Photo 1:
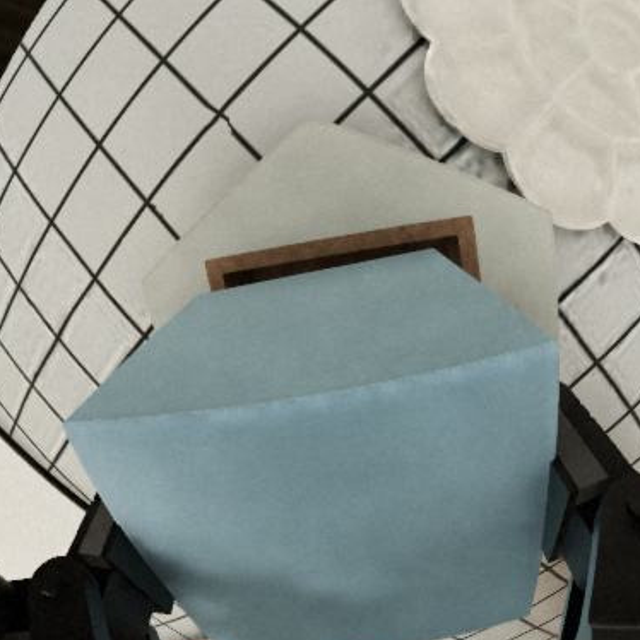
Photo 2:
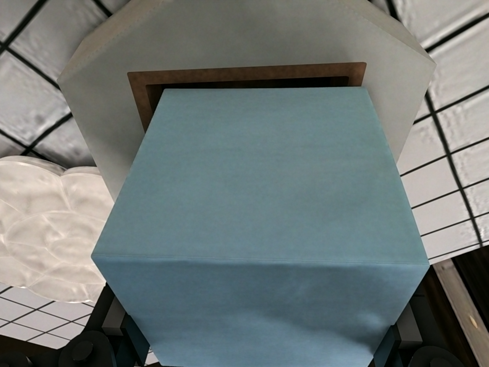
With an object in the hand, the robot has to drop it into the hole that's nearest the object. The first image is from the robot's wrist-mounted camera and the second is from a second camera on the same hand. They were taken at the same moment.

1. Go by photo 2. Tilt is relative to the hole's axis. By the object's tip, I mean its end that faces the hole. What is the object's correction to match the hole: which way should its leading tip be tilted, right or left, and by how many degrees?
Left, 5.4 degrees

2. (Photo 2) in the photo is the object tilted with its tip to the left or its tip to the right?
right

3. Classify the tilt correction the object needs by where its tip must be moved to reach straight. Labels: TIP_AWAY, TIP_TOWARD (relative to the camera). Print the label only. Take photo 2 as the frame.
TIP_TOWARD

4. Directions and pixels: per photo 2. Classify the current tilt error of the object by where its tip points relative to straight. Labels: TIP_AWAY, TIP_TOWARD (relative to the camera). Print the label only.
TIP_AWAY

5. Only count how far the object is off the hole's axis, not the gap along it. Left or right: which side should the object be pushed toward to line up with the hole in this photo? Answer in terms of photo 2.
left

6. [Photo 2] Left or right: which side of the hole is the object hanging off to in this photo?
right

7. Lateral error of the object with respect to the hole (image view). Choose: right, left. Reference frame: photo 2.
Right
